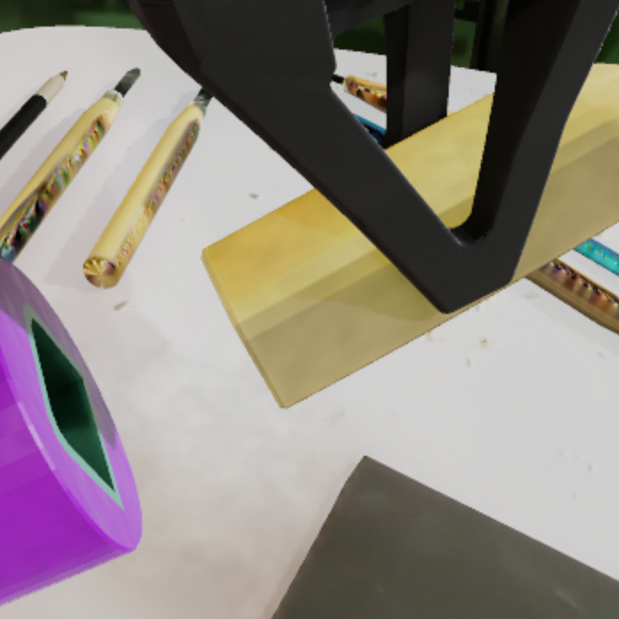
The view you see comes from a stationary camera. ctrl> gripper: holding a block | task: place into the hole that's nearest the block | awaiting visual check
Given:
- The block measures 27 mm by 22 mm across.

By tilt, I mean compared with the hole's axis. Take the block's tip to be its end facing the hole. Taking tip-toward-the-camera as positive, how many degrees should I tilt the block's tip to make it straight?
1.7 degrees

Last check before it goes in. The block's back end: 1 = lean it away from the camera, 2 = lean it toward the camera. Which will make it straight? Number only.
1

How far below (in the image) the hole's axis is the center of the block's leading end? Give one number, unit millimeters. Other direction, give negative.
0.7

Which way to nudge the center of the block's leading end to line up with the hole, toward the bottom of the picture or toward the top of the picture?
Up

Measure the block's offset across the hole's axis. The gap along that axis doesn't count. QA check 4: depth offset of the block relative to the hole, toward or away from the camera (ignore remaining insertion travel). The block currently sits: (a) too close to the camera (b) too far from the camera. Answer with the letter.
b

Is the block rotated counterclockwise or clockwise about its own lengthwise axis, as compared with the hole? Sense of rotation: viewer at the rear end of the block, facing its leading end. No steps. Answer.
Clockwise

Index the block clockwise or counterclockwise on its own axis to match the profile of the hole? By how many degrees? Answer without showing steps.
13.0° counterclockwise

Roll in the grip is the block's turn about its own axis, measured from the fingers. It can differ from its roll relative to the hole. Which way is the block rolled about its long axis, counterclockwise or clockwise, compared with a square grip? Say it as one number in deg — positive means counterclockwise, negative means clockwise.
-2.3

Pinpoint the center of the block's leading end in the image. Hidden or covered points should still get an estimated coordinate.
x=236, y=325

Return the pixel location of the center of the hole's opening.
x=70, y=401

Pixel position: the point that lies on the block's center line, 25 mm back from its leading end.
x=359, y=258

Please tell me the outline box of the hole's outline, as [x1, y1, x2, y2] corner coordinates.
[27, 309, 115, 492]

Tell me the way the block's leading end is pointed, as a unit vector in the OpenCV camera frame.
[-0.87, 0.47, 0.15]

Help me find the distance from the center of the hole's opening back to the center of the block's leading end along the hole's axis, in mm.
31.9

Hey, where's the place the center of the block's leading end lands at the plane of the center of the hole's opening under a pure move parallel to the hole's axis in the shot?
x=77, y=401

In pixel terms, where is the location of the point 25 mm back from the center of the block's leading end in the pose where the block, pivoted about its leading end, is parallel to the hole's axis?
x=361, y=263
